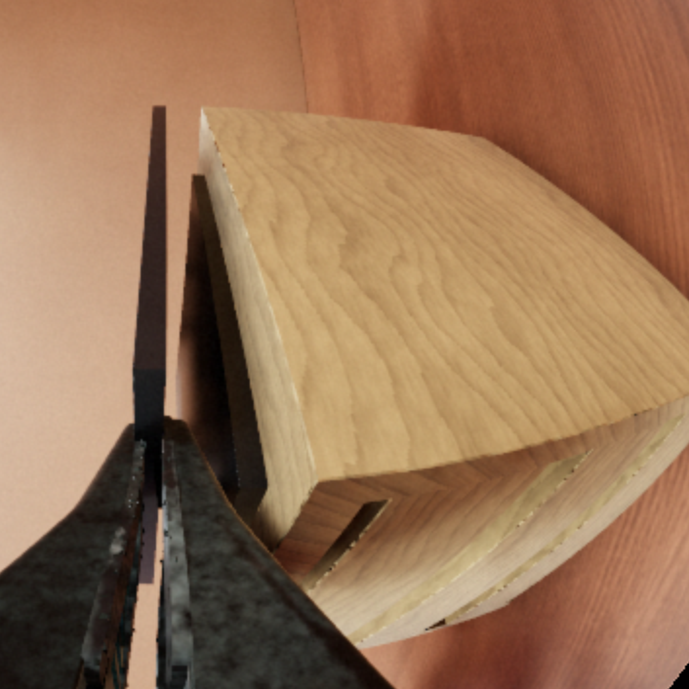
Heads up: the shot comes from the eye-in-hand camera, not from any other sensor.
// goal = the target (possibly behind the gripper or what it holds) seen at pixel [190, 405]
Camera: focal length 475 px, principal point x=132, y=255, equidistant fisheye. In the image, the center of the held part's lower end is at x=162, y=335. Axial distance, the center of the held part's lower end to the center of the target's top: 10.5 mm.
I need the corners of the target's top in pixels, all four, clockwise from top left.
x=191, y=173, x=239, y=488, x=180, y=634, x=175, y=378

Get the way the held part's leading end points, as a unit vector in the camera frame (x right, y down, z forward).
[1.00, 0.02, -0.06]

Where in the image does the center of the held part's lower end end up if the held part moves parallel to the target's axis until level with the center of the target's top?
x=194, y=336

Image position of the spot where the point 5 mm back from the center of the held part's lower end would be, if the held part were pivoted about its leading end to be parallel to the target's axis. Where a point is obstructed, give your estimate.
x=147, y=334

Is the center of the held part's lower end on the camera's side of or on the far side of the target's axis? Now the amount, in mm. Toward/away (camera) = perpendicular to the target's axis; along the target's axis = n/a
Can't tell exactly from this view: probably between 26.0 mm to the camera's side and 3.0 mm to the camera's side. I'd look again from closer, or from another side.

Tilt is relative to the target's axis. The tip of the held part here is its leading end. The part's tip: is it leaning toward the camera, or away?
toward

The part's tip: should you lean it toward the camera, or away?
away

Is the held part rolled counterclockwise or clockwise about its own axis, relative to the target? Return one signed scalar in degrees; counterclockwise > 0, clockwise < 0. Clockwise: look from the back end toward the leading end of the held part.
-2

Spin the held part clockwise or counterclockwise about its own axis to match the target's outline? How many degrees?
2° counterclockwise

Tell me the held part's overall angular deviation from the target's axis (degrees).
2
